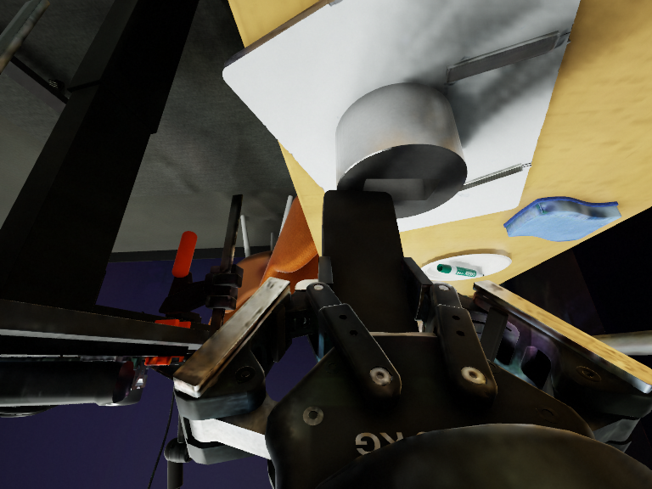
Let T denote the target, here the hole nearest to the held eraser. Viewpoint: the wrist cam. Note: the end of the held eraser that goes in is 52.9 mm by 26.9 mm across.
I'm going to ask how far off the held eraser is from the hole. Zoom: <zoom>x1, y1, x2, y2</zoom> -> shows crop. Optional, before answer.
<zoom>170, 150, 470, 450</zoom>
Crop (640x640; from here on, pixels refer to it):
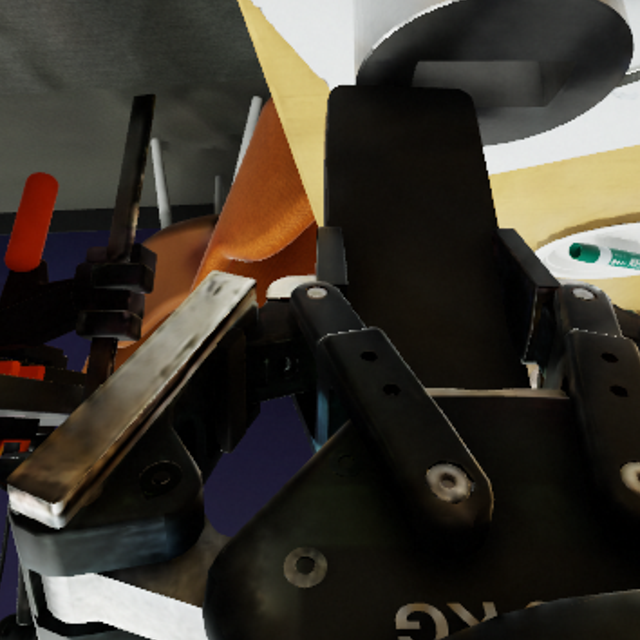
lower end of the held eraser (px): [394, 110]
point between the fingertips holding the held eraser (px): [412, 254]
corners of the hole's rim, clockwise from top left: [416, 61], [579, 60], [549, 107], [406, 107]
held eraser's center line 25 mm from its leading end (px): [399, 163]
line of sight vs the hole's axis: 57 degrees
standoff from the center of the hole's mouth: 3.3 mm
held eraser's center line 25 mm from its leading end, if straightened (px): [398, 170]
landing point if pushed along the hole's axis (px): [394, 102]
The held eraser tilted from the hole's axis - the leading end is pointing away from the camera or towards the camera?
away
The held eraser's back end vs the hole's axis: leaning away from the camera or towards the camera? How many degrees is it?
11 degrees towards
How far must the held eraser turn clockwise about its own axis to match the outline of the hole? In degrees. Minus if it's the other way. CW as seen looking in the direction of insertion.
-3
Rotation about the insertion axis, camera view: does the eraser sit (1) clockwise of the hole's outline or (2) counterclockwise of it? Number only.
1
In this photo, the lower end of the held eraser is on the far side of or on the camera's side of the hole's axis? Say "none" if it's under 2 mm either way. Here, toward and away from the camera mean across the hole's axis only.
far side
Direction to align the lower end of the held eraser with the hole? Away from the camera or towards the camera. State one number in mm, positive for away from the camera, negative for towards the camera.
-3.4
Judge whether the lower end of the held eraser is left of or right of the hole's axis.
left
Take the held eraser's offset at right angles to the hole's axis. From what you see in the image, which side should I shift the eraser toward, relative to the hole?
The right
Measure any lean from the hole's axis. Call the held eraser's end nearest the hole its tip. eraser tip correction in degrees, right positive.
3
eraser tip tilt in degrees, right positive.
-3
